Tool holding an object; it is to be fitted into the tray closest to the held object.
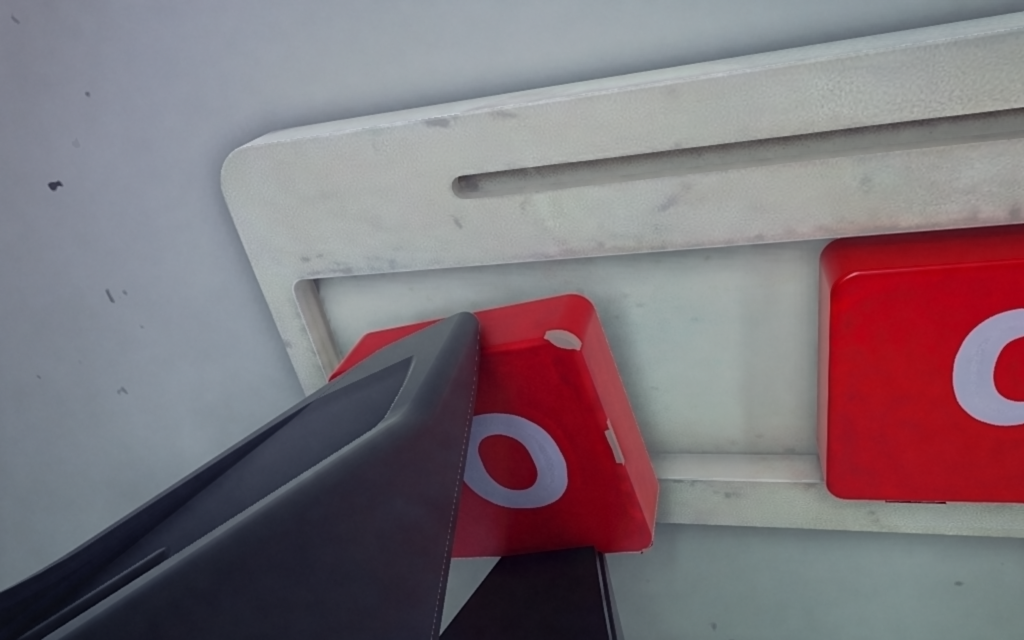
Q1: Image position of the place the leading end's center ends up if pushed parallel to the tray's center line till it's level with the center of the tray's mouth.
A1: (520, 387)

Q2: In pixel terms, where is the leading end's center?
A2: (509, 415)

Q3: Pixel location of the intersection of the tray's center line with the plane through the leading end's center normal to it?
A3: (546, 406)

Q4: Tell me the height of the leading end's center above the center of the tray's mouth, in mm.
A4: 6.2 mm

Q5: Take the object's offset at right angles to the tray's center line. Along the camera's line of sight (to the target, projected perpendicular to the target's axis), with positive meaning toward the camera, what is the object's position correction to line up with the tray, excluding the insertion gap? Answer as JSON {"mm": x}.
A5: {"mm": 3.5}

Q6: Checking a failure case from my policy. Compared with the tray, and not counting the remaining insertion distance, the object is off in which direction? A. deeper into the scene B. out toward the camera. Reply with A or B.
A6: A

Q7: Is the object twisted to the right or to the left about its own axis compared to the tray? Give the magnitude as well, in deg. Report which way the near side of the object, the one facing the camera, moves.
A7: left, 9.3 degrees

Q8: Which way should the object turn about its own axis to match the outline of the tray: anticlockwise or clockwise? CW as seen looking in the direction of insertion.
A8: clockwise

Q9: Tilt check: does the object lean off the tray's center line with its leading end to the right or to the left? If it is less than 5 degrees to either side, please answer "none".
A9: none

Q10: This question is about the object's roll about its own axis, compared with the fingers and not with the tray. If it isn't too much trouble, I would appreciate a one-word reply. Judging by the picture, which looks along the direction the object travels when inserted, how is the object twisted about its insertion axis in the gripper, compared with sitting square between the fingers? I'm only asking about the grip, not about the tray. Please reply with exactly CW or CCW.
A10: CW

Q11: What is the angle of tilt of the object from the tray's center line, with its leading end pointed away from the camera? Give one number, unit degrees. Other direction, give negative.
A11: -2.2

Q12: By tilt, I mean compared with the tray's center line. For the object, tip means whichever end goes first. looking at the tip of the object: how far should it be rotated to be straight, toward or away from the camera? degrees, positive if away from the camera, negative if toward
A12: +2.2°
